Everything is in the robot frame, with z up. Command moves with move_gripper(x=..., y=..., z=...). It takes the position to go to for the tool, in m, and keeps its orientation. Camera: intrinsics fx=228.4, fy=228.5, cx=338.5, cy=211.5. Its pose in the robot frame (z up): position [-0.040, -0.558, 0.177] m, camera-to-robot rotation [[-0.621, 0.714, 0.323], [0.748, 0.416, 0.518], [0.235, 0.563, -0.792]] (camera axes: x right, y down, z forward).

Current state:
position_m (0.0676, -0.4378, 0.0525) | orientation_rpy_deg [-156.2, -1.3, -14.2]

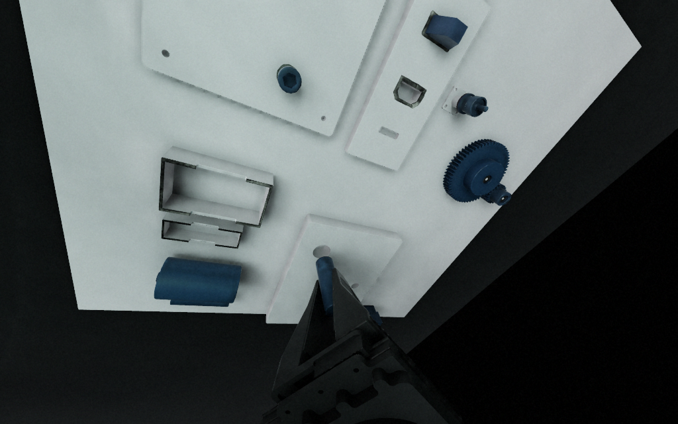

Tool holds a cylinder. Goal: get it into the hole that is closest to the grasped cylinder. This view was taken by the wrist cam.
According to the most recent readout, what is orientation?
[-156.2, -1.3, -14.2]

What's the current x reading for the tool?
0.0676
